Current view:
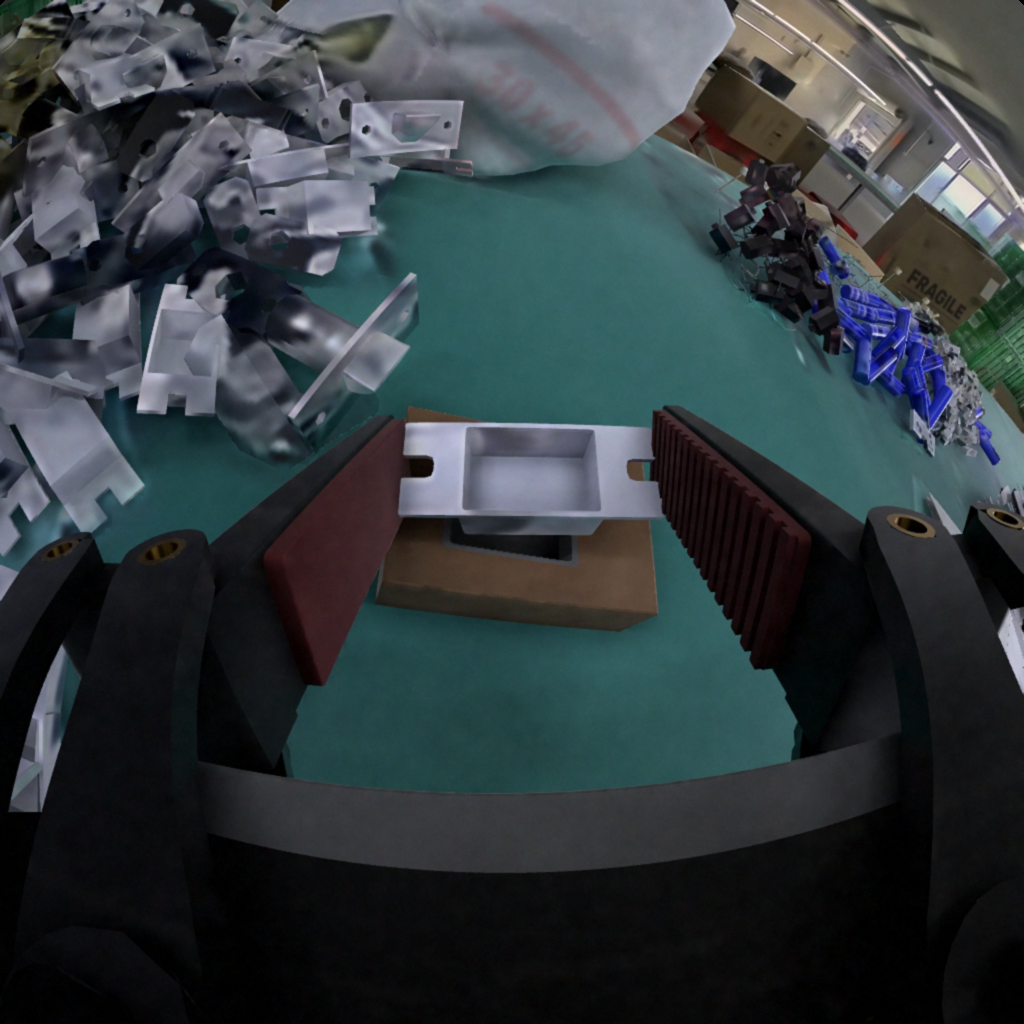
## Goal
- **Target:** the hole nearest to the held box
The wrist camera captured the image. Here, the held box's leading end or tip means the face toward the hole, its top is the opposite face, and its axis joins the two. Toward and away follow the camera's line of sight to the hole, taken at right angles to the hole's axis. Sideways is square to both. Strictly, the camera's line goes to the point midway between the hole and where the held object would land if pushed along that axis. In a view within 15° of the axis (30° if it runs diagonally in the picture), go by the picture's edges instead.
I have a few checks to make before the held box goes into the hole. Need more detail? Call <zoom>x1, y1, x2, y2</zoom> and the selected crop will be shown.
<zoom>410, 400, 650, 640</zoom>
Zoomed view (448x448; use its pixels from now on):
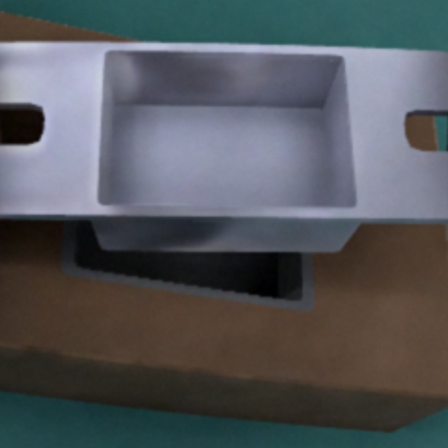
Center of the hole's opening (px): (194, 207)
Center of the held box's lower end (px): (219, 175)
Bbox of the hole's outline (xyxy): [74, 113, 302, 302]
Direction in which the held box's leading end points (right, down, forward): [-0.03, 0.39, 0.92]
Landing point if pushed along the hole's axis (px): (193, 209)
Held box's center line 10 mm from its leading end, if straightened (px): (247, 141)

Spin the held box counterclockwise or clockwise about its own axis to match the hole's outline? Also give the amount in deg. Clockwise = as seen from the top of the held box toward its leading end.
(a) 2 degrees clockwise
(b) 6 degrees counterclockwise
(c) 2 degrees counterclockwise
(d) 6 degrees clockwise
a

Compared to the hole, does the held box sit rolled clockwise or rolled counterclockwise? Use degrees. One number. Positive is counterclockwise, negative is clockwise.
2

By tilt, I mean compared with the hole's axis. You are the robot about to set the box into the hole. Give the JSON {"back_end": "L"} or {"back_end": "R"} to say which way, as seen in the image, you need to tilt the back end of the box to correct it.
{"back_end": "R"}

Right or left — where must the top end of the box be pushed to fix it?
It must be pushed to the right.

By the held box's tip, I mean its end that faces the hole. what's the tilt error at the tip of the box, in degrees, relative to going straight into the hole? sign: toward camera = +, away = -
-13°
